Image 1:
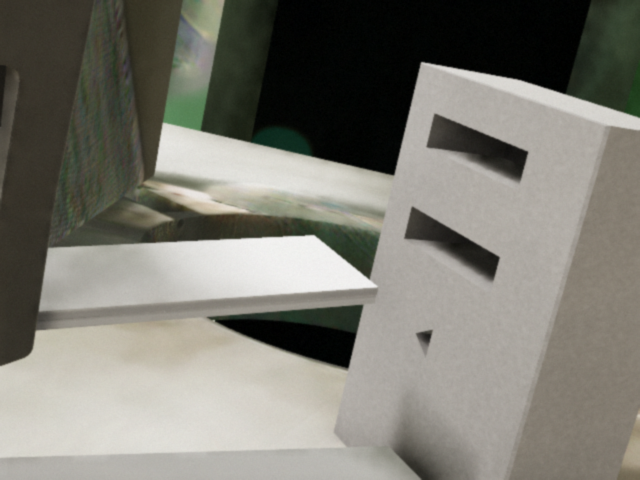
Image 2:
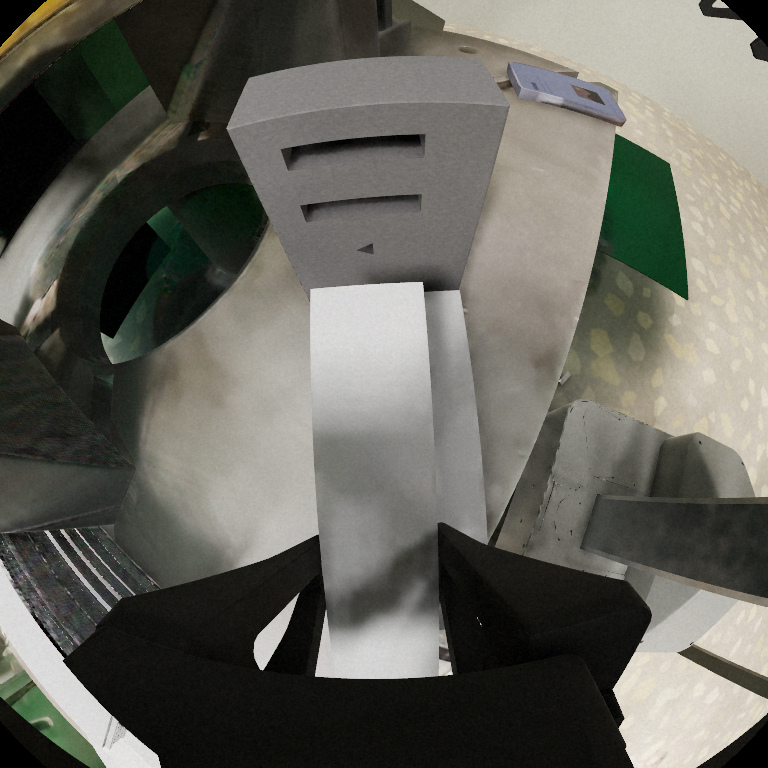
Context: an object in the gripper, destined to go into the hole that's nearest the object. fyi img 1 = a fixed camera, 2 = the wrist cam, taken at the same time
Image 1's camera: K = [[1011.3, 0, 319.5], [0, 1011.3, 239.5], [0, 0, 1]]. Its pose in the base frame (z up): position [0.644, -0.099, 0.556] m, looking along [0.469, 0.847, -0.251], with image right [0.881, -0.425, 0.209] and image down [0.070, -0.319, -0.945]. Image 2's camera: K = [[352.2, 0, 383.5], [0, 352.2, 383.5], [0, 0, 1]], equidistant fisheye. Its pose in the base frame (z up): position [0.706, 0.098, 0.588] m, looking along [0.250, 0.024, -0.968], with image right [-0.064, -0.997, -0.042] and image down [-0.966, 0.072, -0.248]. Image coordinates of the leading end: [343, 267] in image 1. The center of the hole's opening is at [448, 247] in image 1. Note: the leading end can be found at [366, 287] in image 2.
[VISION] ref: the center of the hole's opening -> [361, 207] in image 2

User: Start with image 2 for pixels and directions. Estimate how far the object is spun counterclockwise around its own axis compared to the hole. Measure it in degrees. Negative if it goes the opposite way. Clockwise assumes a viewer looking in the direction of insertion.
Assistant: -1

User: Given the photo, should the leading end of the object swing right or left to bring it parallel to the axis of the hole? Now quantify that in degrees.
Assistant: 1° left

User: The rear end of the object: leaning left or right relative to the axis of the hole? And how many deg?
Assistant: 1° left

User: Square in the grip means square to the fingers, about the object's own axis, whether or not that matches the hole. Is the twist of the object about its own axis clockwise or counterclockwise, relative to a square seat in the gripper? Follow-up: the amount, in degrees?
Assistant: 1° clockwise

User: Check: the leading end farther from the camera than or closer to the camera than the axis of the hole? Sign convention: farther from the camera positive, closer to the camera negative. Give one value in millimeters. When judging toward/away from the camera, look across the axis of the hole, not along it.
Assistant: +7.2

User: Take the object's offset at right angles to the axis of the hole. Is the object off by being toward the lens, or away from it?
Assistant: Away from the lens, 7.2 mm.

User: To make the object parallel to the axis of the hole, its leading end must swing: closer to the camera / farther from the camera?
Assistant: farther

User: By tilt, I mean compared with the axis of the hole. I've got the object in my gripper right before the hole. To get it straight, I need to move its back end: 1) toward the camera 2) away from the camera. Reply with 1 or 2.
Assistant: 1
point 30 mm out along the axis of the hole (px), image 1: [345, 238]
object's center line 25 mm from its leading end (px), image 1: [246, 273]
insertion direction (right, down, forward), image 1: [0.88, 0.07, 0.47]
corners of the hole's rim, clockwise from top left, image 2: [300, 205], [421, 194], [420, 211], [306, 222]
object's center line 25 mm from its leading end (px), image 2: [369, 362]
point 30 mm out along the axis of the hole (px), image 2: [364, 278]
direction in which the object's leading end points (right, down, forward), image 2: [-0.05, -0.99, 0.12]
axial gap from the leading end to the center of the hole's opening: 28.9 mm
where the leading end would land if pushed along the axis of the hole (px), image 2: [363, 220]
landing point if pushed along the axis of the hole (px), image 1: [441, 273]
